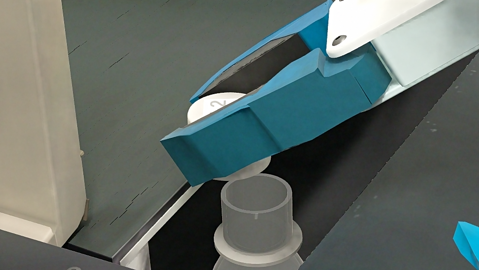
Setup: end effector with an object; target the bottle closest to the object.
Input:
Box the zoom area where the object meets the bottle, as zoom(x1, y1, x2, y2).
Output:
zoom(140, 70, 330, 260)
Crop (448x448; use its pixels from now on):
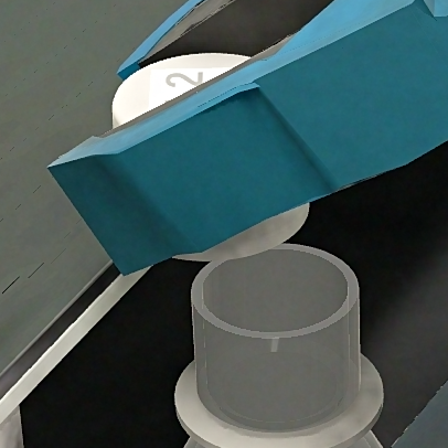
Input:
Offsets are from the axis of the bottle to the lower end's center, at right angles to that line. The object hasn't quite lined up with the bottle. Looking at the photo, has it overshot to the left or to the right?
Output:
It has overshot to the left.
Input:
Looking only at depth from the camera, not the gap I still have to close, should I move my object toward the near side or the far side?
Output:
Toward the near side.
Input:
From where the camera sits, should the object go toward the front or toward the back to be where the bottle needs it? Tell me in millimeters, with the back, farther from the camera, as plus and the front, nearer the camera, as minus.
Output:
-18.8 mm
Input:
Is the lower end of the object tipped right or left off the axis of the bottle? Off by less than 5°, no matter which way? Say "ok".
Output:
ok
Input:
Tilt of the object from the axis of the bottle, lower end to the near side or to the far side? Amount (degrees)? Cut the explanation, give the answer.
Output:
0°
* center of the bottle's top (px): [274, 289]
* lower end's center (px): [211, 207]
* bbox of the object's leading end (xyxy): [114, 156, 308, 260]
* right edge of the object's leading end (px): [309, 203]
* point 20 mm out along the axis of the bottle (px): [271, 208]
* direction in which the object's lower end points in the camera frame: [0.03, 0.85, 0.52]
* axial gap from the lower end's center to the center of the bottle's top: 9.1 mm
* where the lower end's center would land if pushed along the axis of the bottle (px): [213, 242]
